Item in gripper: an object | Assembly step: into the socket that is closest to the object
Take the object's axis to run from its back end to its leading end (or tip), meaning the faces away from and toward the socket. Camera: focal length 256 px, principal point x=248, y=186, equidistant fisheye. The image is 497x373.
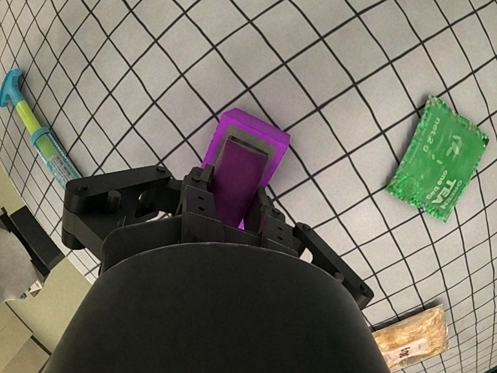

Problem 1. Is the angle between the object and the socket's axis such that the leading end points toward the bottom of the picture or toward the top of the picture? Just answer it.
down
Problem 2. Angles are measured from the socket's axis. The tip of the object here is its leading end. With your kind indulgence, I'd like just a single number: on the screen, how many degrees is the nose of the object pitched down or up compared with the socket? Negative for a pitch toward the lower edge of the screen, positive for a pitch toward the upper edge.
-8.8°
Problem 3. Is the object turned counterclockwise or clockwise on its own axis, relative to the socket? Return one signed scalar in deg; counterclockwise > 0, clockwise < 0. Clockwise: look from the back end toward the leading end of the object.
0.8
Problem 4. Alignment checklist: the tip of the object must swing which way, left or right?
right
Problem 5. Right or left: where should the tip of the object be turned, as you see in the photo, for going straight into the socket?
right
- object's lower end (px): x=229, y=184
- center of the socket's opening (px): x=232, y=179
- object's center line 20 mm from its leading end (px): x=229, y=192
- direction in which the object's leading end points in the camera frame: [-0.09, -0.25, 0.96]
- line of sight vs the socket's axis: 26.3°
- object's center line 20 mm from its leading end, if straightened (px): x=221, y=196
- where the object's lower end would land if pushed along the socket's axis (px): x=233, y=179
